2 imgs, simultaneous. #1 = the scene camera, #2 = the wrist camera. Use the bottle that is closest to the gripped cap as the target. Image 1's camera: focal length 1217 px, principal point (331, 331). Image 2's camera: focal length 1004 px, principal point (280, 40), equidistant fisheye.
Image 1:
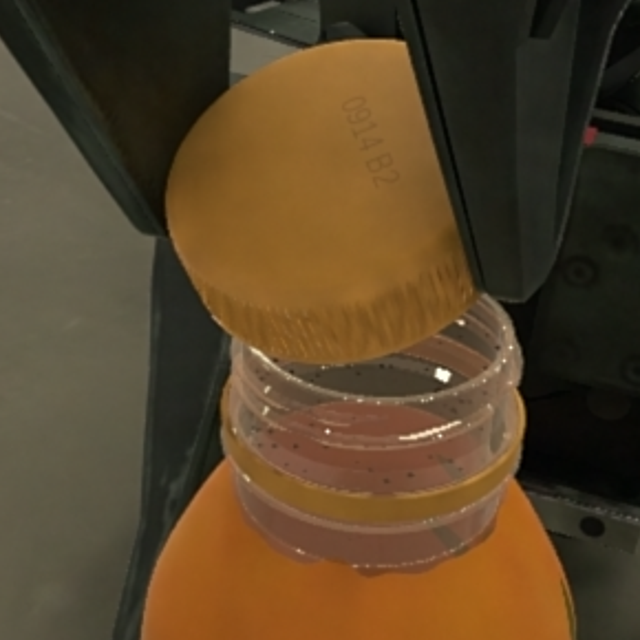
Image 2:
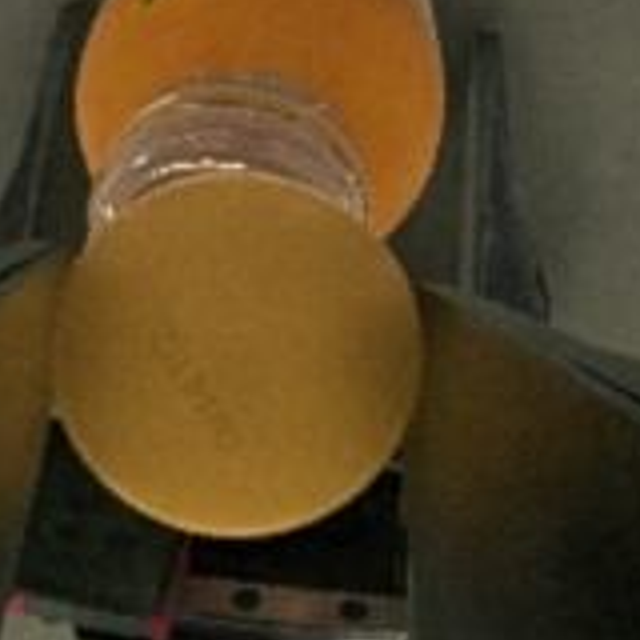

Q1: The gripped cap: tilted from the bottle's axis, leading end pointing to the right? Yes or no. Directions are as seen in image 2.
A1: no
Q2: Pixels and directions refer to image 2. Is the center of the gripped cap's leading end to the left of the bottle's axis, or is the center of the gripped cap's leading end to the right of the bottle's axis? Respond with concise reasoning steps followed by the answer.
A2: Leading end at (234, 343), bottle at (217, 278)
Gap along the axis ≈ 13.5 mm
Pushed straight on, it lands at (246, 279)
Its miss has a component of 29.3 px to the right
Scale that way ≈ 7.87 px/mm
Offset = 29.3 / 7.87 = 3.7 mm
Answer: right
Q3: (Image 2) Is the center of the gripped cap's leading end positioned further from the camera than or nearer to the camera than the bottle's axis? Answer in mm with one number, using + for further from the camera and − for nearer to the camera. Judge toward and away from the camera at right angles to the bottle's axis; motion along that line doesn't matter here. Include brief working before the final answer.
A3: Image 2: leading end at (234, 343), bottle at (217, 278)
Image 1: leading end at (352, 223), bottle at (377, 324)
Let g be the gap along the axis, d the offset away from image 2's camera, and s the offset to the right in image 2
s ≈ 3.7 mm
In image 2 it looks 6.9 mm out along the axis: 0.57 g + 0.82 d - 0.02 s = 6.9
In image 1 it looks 11.9 mm out along the axis: 0.85 g + 0.47 d + 0.23 s = 11.9
Solving: g = 13.5 mm, d = -0.9 mm
Answer: -0.9
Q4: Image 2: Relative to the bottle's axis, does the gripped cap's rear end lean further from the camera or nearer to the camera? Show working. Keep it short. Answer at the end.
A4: Leading end at (234, 343)
10 mm back along its center line: (237, 361)
If it were straight, that would be at (223, 399)
The difference has a component of 32.6 px nearer to the camera
At about 7.01 px/mm, that's 32.6 / 7.01 = 4.7 mm
Its rear end leans asin(4.7 / 10) = 28° that way, so its leading end points further from the camera
Answer: nearer
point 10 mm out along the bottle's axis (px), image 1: (382, 254)
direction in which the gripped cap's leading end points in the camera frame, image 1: [0.26, 0.56, 0.79]
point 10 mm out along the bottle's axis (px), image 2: (205, 325)
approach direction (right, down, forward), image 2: [0.08, -0.35, 0.93]
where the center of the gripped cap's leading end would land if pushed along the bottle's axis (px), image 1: (348, 319)
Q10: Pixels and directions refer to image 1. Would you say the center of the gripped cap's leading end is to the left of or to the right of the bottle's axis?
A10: left
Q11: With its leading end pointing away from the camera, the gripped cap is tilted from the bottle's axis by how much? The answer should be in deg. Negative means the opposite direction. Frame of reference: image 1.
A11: 24
